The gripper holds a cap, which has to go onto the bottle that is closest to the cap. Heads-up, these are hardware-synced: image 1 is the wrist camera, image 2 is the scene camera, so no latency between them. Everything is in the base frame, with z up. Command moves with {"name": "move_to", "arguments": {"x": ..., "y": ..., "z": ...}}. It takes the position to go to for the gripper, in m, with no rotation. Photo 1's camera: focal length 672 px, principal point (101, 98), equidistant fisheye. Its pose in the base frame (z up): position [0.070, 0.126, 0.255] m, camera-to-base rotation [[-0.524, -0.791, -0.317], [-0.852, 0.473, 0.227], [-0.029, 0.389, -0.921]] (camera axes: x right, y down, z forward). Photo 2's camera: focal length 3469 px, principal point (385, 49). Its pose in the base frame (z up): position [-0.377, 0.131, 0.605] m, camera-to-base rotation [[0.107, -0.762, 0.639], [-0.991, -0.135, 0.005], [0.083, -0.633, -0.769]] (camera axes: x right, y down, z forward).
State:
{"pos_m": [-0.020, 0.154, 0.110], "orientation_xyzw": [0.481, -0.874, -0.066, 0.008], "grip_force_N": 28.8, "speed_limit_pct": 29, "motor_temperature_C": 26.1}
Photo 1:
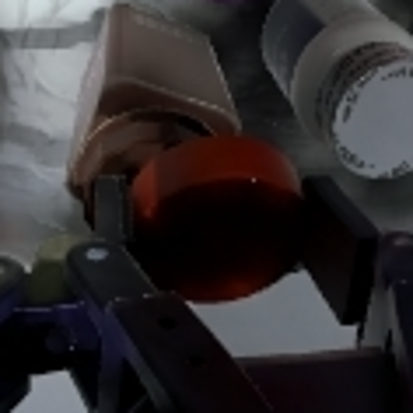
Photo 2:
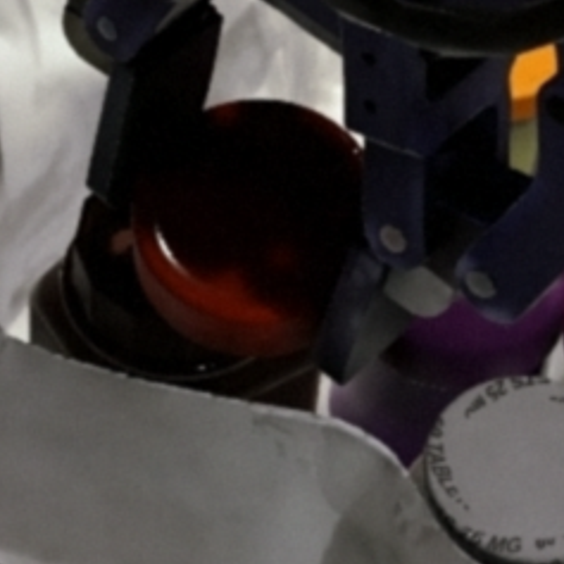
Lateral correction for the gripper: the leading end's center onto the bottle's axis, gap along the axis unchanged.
{"name": "move_to", "arguments": {"x": -0.016, "y": 0.168, "z": 0.110}}

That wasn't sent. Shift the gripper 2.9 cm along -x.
{"name": "move_to", "arguments": {"x": -0.049, "y": 0.154, "z": 0.110}}
